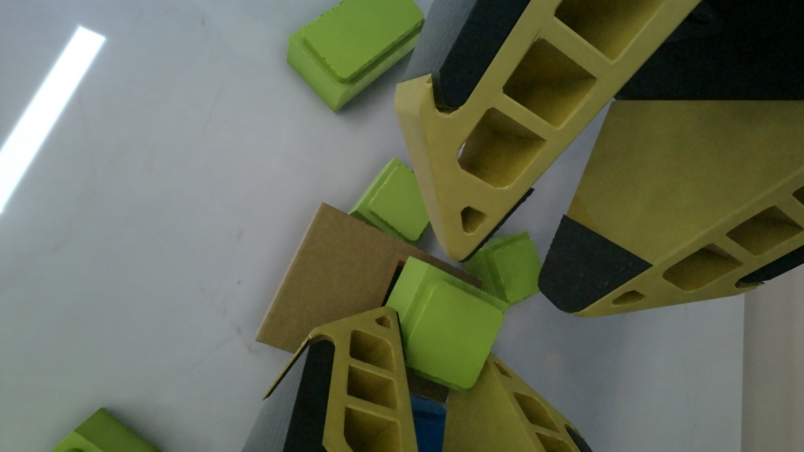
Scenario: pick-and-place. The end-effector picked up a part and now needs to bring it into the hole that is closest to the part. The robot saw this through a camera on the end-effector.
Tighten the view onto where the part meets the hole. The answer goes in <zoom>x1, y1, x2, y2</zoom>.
<zoom>320, 190, 510, 380</zoom>
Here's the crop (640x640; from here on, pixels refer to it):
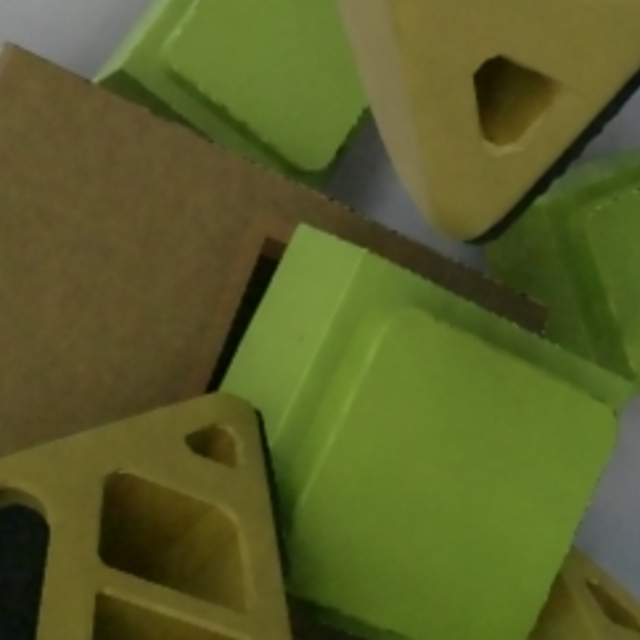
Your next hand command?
Tilt the part's rear end 11 degrees toward the top of the picture and 2 degrees away from the viewer, pivoting on its leading end. Move the part 1.1 mm toward the bottom of the picture and 1.6 mm away from the viewer. Then push it straight in.
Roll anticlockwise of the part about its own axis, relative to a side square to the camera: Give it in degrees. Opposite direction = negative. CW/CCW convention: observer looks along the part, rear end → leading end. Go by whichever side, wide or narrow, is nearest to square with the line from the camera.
13
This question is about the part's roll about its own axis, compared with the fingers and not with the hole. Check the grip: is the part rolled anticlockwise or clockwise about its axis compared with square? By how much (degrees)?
clockwise, 1 degree
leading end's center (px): [359, 416]
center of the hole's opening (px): [335, 420]
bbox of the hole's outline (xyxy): [157, 234, 491, 604]
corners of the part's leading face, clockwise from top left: [299, 221], [536, 340], [416, 601], [164, 499]
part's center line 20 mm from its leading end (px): [437, 479]
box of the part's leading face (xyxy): [164, 221, 536, 601]
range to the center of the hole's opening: 13.6 cm
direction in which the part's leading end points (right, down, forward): [-0.28, -0.04, 0.96]
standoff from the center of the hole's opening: 8.8 mm
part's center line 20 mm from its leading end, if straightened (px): [455, 441]
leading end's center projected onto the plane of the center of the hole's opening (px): [325, 407]
